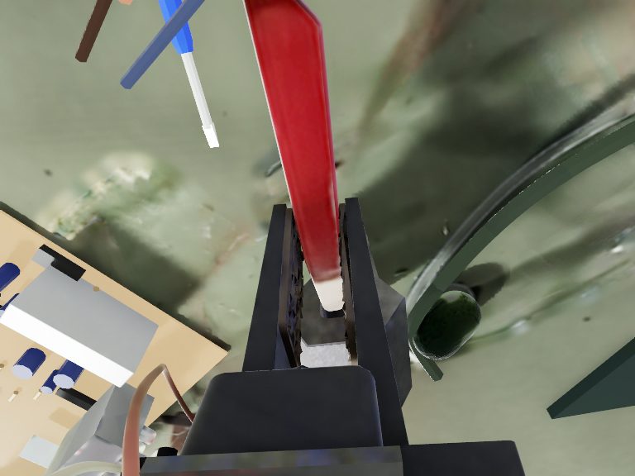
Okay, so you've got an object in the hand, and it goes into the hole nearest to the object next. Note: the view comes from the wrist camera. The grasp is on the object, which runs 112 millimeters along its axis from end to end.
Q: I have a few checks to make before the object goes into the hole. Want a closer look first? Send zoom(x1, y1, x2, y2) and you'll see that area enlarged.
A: zoom(230, 150, 430, 350)
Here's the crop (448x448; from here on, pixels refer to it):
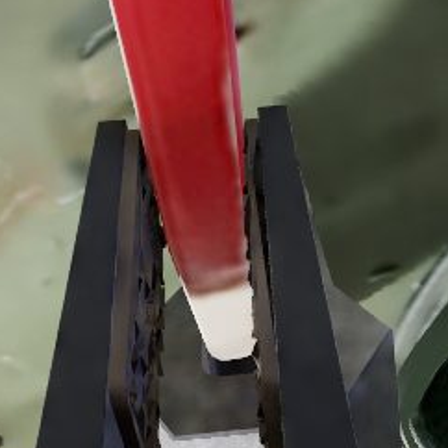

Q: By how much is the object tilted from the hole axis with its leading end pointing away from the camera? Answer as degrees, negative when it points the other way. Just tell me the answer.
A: 1

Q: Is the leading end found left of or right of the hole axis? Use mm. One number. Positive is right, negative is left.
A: -2.3

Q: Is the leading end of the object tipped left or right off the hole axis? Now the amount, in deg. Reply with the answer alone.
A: 0 degrees

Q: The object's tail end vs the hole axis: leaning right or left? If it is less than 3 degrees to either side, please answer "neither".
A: neither

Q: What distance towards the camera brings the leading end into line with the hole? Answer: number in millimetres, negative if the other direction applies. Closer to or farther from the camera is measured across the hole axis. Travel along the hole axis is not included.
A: -0.3

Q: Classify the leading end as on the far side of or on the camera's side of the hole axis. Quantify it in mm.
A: camera's side, 0.3 mm

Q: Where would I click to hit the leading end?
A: (234, 340)

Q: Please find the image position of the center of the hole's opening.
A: (249, 343)

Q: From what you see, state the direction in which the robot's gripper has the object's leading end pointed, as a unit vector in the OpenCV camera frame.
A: [0.17, 0.85, 0.50]

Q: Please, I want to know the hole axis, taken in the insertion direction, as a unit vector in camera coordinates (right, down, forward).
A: [0.16, 0.86, 0.49]

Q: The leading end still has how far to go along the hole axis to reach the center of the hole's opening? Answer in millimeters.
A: 1.4 mm

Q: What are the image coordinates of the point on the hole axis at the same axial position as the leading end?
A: (248, 336)

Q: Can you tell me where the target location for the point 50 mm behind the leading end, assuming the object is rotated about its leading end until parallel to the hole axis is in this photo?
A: (184, 58)

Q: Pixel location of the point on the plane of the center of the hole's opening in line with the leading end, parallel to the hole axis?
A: (235, 346)
